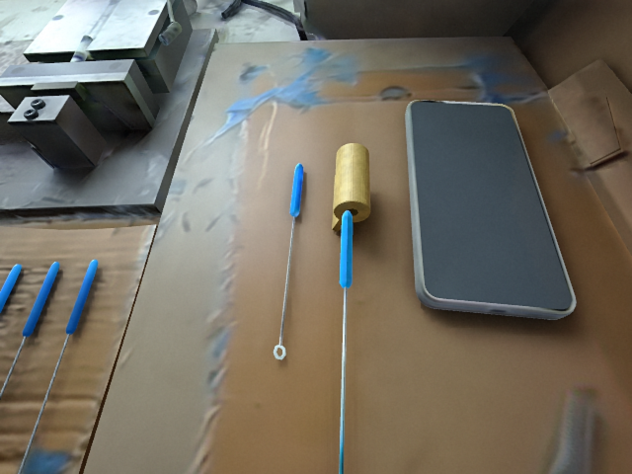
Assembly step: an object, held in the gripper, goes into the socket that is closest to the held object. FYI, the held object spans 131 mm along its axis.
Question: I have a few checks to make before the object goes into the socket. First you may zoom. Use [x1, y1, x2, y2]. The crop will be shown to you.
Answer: [300, 180, 400, 280]
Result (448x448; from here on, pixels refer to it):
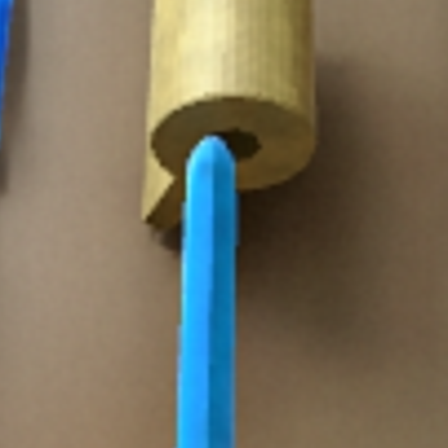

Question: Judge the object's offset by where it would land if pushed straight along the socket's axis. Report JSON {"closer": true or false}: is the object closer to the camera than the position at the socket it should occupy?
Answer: {"closer": true}

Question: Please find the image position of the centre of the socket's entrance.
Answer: (232, 146)

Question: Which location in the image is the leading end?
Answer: (212, 144)

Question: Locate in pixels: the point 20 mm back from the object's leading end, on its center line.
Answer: (208, 280)

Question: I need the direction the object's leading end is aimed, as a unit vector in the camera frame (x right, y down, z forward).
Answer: [0.08, -0.82, 0.57]

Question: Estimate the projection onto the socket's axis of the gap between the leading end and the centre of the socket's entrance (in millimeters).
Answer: 4

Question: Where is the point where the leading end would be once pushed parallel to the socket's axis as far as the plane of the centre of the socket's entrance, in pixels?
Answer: (212, 115)

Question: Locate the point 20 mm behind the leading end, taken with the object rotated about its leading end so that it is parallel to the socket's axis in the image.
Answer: (209, 286)
